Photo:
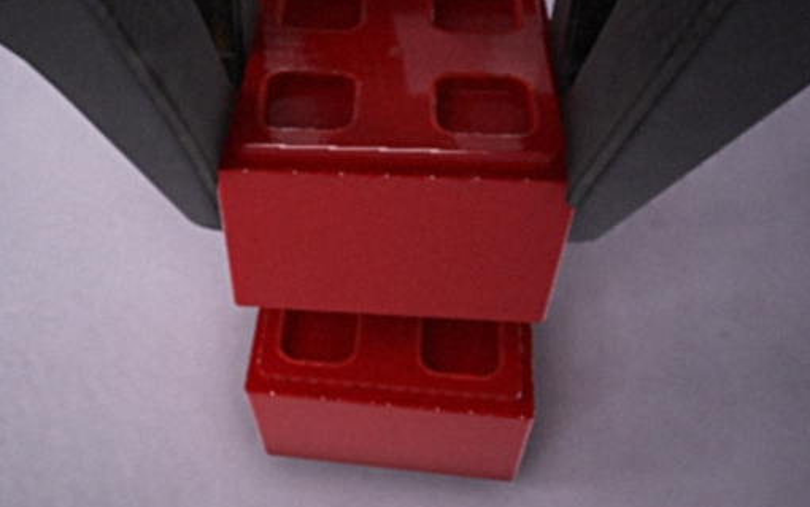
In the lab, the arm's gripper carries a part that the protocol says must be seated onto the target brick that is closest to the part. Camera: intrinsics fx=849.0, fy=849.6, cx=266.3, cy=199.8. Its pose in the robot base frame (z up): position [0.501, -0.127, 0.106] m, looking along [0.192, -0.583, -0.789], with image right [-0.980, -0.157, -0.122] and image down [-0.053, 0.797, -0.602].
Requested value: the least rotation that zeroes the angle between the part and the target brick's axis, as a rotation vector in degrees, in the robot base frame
[-8, 2, 0]

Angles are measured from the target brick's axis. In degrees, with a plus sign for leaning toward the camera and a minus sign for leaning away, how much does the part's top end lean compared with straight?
-8°

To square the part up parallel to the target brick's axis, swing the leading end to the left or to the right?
Right

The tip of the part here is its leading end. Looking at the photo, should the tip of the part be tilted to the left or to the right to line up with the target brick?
To the right.

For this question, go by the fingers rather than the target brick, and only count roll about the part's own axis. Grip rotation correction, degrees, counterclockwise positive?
-2°

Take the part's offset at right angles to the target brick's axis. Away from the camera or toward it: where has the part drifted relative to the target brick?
Away from it

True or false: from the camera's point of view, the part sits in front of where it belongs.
False

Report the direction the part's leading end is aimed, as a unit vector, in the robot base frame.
[0.04, 0.14, -0.99]

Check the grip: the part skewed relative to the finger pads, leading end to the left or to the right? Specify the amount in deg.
Left, 1°

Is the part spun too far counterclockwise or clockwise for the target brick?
Counterclockwise

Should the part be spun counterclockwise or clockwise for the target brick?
Clockwise

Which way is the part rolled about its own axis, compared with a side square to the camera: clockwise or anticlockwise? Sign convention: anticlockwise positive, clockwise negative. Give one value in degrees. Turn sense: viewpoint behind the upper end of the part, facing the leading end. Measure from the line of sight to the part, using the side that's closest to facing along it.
+1

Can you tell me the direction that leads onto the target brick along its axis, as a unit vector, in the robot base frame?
[0.00, 0.00, -1.00]
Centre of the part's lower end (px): (388, 205)
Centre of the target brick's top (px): (393, 273)
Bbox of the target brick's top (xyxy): [252, 171, 524, 400]
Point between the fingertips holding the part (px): (390, 192)
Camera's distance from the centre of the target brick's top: 10.0 cm
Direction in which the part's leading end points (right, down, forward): [0.06, 0.71, 0.70]
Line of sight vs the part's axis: 45°
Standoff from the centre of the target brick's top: 6.7 mm
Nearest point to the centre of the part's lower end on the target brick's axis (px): (393, 240)
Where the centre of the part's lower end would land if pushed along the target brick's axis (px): (388, 239)
